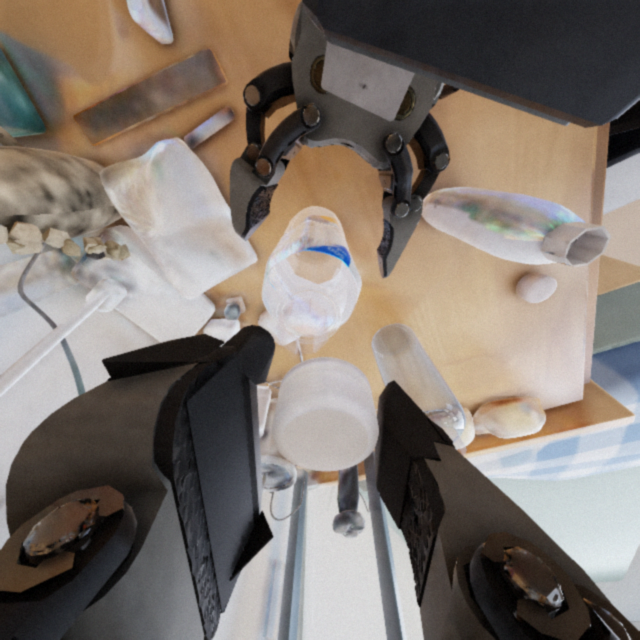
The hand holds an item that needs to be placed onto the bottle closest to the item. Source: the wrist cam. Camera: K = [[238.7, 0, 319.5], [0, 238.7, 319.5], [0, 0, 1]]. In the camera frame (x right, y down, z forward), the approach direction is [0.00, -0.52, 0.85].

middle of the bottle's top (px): [302, 334]
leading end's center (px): [325, 393]
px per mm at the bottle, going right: 2.2
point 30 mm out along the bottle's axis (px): [296, 383]
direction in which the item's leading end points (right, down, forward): [0.02, -0.44, 0.90]
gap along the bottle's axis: 0.035 m
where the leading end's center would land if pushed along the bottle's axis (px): [323, 334]
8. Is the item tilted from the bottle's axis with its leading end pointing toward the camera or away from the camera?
away
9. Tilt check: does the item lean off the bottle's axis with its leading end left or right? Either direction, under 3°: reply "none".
none
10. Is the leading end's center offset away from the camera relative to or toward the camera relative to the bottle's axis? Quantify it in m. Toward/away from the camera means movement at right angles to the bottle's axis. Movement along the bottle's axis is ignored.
toward, 0.001 m
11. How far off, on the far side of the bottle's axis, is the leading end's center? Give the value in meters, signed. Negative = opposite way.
-0.001
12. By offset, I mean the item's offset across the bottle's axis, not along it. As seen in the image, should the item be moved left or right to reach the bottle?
Left
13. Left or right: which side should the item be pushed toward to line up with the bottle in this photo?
left
